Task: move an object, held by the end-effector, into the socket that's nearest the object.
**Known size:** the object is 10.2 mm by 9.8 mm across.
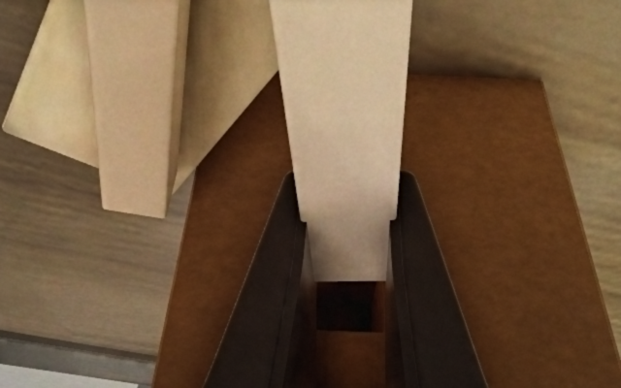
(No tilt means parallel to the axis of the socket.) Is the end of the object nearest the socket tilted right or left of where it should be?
right
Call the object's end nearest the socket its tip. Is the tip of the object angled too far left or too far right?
Too far right
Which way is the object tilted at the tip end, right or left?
Right
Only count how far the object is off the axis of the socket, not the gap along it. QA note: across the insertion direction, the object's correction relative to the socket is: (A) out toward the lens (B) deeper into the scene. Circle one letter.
B
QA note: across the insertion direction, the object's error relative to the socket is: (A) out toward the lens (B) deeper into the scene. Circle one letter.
A
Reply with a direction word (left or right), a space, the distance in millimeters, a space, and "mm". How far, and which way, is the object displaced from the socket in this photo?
right 1.0 mm
